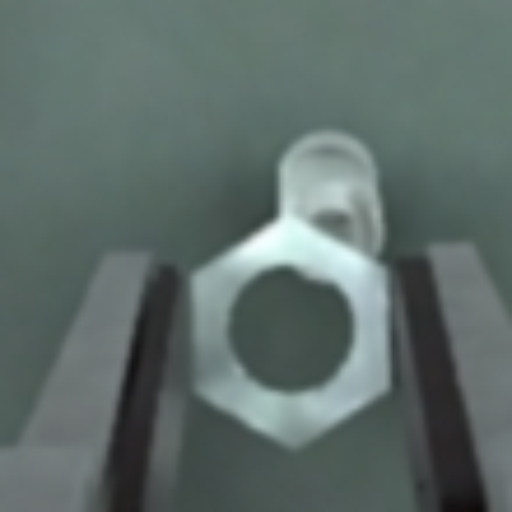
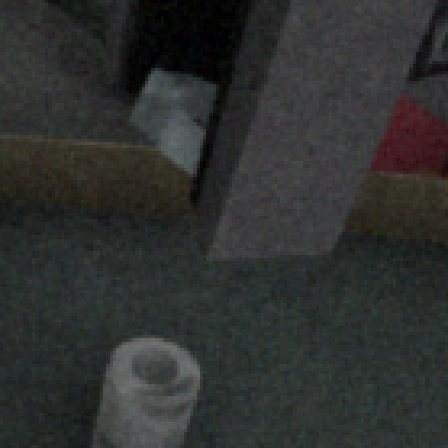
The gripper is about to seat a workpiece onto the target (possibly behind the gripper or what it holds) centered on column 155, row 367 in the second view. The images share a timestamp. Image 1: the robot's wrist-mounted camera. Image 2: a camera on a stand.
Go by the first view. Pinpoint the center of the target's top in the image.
(331, 235)
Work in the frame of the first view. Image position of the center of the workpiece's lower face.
(291, 327)
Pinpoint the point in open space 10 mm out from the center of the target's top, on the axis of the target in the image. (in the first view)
(334, 272)
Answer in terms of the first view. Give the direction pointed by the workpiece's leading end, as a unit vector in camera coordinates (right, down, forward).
[0.02, 0.21, 0.98]
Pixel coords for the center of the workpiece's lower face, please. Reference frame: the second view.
(208, 146)
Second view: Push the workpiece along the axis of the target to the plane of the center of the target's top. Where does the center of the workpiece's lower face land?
(162, 339)
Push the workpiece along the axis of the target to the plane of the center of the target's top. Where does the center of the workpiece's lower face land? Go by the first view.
(290, 214)
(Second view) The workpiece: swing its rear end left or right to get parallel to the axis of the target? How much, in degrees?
Left, 16.6°
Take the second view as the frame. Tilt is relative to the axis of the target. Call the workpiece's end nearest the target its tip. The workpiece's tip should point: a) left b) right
b
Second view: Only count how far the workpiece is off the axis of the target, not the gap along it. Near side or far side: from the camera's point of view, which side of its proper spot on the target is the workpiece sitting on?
Far side
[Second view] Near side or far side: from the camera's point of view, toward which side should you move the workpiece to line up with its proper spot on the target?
Near side
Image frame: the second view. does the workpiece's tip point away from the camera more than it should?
no
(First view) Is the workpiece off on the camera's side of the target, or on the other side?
the camera's side
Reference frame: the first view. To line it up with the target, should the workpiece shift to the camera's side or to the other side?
the other side
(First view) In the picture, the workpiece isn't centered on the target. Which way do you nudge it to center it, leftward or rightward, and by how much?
Rightward, 4.2 mm
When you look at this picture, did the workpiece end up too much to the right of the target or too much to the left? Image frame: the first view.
left
